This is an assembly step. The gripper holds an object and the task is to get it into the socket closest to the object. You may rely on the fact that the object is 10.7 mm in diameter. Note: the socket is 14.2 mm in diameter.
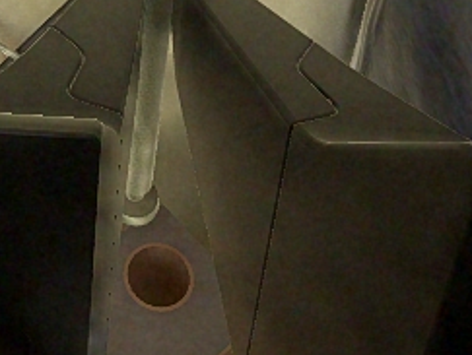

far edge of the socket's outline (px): x=157, y=246
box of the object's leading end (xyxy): [109, 184, 156, 230]
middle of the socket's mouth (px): x=158, y=275
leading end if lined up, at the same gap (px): x=158, y=203
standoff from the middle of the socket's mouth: 22 mm
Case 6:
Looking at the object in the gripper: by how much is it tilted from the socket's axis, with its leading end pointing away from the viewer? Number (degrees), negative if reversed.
7
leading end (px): x=133, y=206
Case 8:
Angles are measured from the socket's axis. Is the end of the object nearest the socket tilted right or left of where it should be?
left
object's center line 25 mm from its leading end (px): x=142, y=126
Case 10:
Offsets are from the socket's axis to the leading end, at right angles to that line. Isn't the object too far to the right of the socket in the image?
No
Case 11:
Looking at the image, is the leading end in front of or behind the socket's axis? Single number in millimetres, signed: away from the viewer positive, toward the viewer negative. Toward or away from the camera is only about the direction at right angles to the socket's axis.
-1
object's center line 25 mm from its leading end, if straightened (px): x=132, y=113
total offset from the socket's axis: 6 mm
